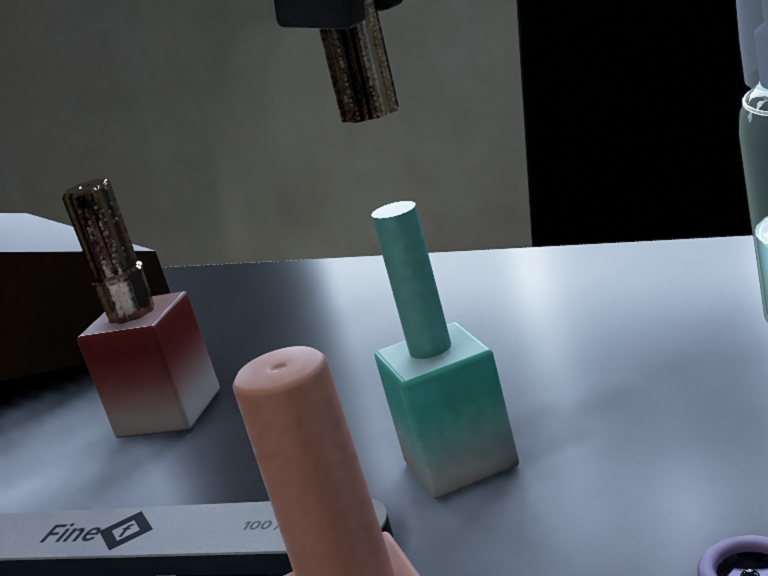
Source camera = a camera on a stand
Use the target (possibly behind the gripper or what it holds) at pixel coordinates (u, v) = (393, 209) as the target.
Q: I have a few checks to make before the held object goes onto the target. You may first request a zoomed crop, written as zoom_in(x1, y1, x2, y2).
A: zoom_in(240, 0, 540, 300)
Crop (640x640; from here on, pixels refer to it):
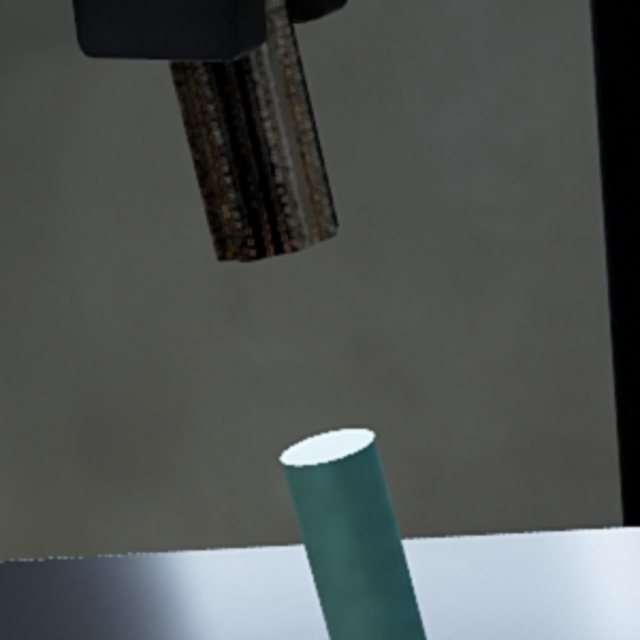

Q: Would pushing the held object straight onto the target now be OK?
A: Not yet. Move the held object 0.0006 m left and 0.0036 m closer to the camera. Then slide it straight on.
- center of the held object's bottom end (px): (278,242)
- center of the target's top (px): (327,446)
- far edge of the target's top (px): (323,433)
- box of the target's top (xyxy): [279, 428, 374, 465]
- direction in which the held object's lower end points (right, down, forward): [0.22, 0.91, 0.36]
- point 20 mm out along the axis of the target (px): (285,290)
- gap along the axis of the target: 0.0250 m
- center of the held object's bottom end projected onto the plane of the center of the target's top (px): (329,437)
